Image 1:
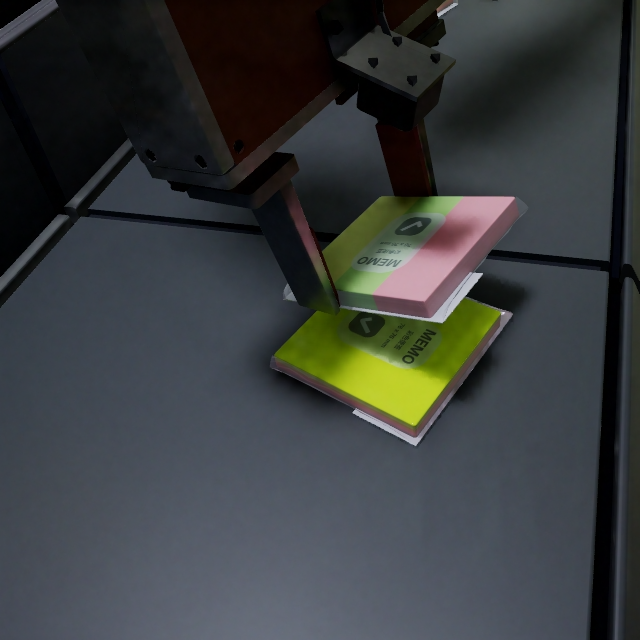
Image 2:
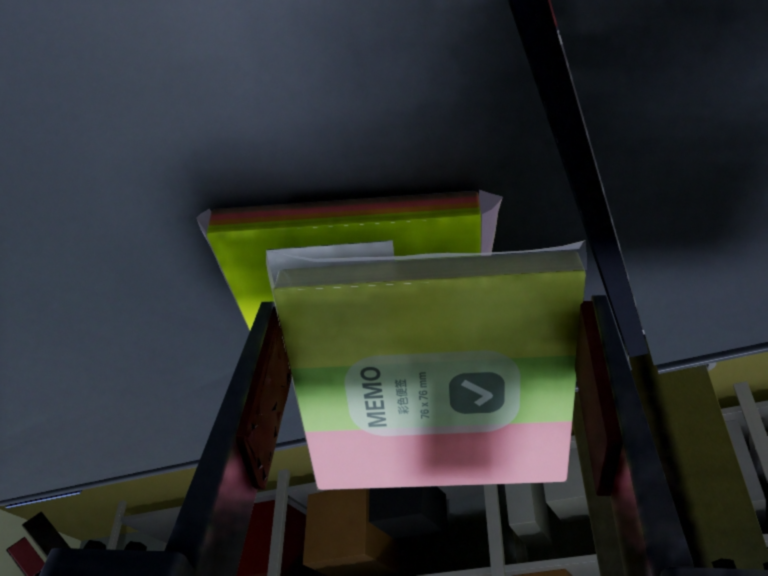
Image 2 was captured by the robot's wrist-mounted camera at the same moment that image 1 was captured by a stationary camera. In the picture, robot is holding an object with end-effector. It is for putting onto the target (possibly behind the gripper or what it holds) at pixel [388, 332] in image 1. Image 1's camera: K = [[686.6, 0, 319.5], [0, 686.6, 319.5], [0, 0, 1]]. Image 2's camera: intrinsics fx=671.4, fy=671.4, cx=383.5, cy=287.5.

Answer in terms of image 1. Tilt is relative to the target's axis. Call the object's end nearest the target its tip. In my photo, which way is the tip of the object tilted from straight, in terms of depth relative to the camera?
Toward the camera

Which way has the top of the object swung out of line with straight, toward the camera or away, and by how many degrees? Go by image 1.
Away from the camera, 10°

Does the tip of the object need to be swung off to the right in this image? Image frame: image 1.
No.

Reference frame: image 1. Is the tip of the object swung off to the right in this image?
Yes.

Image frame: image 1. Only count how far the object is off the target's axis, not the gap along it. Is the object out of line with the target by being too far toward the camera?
No

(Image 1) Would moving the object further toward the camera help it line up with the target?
Yes

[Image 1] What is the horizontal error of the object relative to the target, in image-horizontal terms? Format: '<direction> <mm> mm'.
right 9.9 mm

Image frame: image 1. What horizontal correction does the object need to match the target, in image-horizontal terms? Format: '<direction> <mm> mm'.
left 9.9 mm
